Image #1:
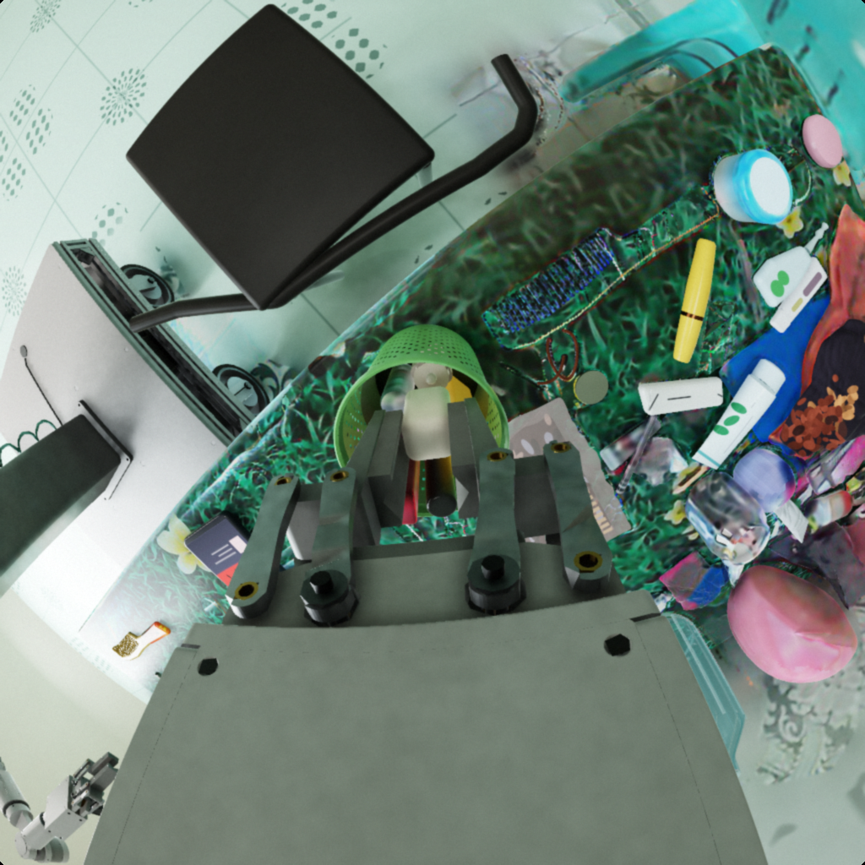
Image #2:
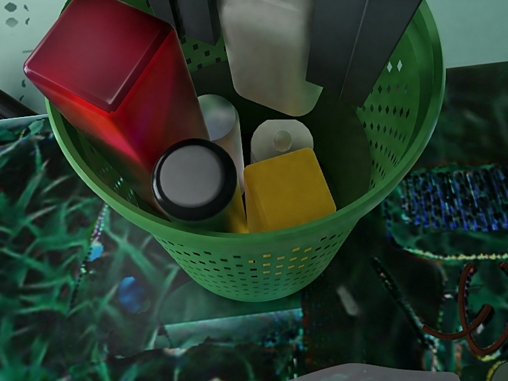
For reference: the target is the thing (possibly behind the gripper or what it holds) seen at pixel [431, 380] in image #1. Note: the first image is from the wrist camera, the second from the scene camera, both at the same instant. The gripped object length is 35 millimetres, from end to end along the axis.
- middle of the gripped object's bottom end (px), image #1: (428, 406)
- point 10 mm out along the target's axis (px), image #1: (430, 386)
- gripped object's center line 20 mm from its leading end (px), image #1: (428, 425)
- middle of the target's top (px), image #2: (282, 135)
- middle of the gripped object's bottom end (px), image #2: (282, 72)
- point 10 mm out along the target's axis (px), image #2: (284, 120)
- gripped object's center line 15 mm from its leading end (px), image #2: (282, 37)
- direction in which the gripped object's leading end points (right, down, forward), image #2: [0.06, 0.28, 0.96]
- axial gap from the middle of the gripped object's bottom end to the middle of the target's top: 36.5 mm
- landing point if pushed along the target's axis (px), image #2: (278, 139)
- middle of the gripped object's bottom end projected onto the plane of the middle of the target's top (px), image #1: (430, 383)
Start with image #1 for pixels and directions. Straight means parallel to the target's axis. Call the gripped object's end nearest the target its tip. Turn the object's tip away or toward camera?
away
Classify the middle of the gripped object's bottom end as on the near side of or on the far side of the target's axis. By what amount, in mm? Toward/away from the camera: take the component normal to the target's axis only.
1.8 mm to the far side
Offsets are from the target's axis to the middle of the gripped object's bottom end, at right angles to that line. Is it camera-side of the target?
No.
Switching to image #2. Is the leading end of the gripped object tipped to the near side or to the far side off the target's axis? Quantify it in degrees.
4° to the far side
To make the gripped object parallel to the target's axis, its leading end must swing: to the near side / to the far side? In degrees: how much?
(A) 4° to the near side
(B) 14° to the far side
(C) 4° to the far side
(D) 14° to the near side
A
